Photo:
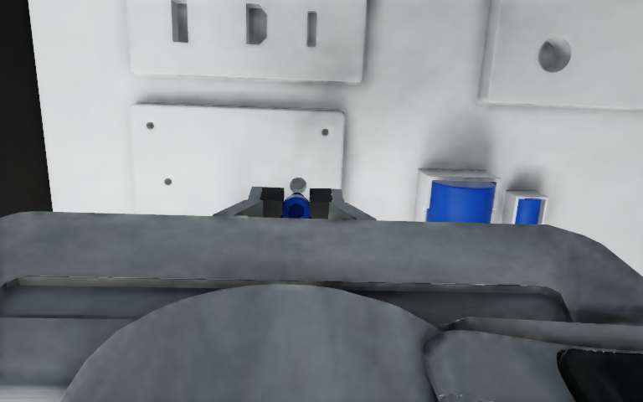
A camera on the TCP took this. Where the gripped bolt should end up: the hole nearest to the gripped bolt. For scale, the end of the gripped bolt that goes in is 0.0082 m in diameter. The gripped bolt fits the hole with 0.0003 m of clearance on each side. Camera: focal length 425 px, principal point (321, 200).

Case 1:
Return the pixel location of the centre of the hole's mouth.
(298, 185)
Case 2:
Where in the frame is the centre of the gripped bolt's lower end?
(297, 200)
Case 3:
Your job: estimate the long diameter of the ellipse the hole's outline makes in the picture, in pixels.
16 px
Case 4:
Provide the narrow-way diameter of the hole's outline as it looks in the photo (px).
16 px
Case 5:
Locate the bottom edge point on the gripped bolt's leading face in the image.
(297, 208)
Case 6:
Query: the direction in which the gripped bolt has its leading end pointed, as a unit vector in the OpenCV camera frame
[-0.04, -0.17, 0.98]
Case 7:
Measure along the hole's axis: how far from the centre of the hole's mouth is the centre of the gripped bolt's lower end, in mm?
Hard to tell when looking along the axis: roughly 3 to 27 mm. A side view would settle it.
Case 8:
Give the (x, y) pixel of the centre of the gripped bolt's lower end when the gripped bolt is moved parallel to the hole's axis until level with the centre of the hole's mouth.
(297, 192)
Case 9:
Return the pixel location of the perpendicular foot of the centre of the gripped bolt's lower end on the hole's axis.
(297, 192)
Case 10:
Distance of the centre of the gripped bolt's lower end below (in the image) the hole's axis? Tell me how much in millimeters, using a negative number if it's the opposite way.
4.0
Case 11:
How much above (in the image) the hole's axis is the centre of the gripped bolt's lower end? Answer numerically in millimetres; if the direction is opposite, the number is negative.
-4.0
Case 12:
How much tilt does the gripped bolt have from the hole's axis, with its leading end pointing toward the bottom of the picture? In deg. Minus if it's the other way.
4
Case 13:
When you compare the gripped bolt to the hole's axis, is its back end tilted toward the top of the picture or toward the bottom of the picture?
Up
